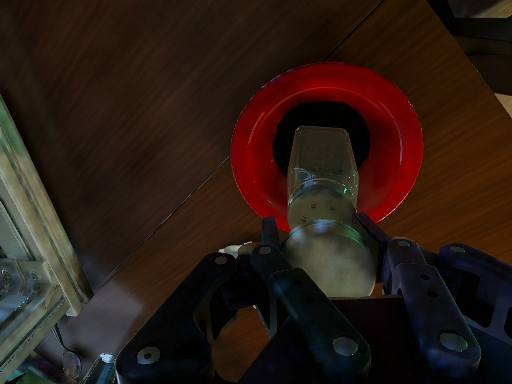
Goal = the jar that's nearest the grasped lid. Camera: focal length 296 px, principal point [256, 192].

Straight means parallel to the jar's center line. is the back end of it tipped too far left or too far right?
right
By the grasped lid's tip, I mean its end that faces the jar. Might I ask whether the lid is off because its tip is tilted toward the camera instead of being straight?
No
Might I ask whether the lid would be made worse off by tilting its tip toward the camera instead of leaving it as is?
No
